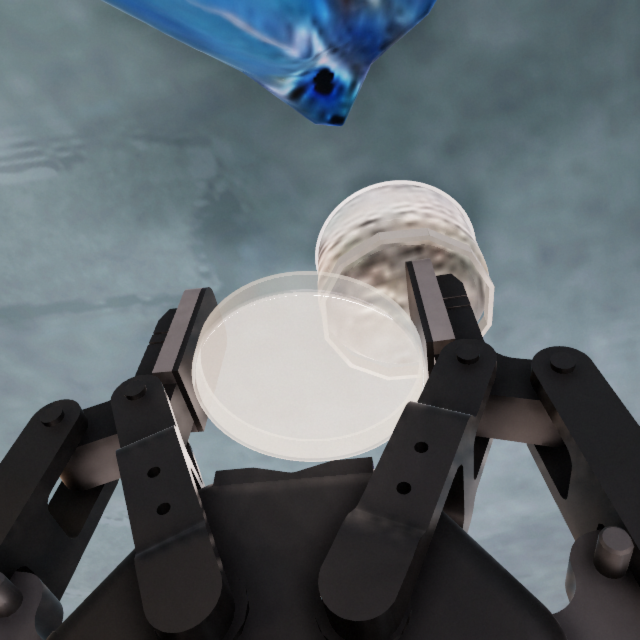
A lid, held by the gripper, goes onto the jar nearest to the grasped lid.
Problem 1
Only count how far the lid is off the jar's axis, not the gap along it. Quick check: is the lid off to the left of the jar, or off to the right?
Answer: It's off to the left.
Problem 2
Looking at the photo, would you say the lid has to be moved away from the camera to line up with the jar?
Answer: Yes
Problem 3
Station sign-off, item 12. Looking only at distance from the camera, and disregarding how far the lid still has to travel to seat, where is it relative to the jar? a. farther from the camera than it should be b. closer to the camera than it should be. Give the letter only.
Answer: b
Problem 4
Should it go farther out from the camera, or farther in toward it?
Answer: Farther out from the camera, 5 mm.
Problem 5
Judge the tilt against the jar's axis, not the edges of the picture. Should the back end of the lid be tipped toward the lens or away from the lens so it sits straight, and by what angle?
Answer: Toward the lens, 2.6°
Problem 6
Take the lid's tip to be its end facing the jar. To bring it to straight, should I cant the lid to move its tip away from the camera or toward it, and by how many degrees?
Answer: Tip away from the camera, 2.6°
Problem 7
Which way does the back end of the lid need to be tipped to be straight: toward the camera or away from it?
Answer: The back end needs to be tipped toward the camera.
